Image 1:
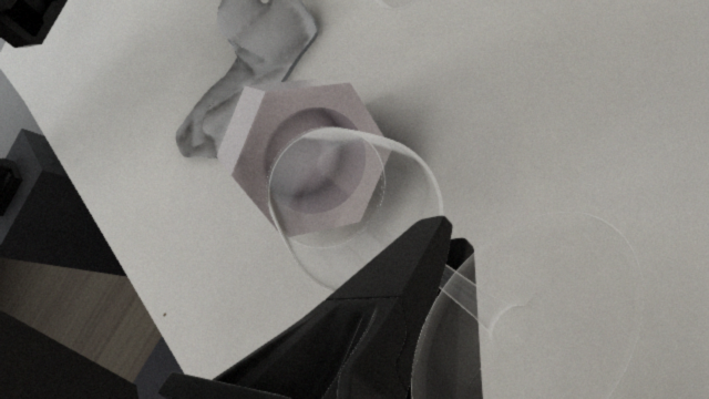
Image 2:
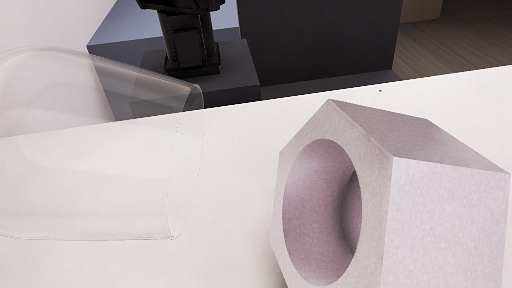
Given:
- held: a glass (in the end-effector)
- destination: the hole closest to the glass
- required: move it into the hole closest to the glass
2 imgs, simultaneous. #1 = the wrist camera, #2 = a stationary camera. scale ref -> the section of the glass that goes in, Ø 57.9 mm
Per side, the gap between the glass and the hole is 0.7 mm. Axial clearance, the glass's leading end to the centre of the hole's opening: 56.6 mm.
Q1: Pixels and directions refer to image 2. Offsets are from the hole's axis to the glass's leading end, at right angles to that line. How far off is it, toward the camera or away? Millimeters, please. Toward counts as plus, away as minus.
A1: +2 mm

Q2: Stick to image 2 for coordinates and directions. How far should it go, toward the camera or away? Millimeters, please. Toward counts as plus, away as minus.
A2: -2 mm

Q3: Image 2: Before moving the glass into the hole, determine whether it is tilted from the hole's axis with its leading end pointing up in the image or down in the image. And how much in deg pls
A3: down, 1°
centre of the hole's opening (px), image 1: (316, 161)
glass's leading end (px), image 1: (327, 188)
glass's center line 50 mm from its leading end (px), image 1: (373, 223)
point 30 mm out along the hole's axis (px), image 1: (336, 173)
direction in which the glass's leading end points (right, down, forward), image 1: [-0.37, -0.27, 0.89]
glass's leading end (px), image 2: (183, 160)
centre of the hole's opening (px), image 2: (314, 209)
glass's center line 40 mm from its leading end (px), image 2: (55, 143)
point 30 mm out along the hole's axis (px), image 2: (247, 204)
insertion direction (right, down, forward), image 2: [0.92, 0.13, 0.37]
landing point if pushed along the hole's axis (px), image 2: (320, 175)
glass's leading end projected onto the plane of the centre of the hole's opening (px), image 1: (291, 163)
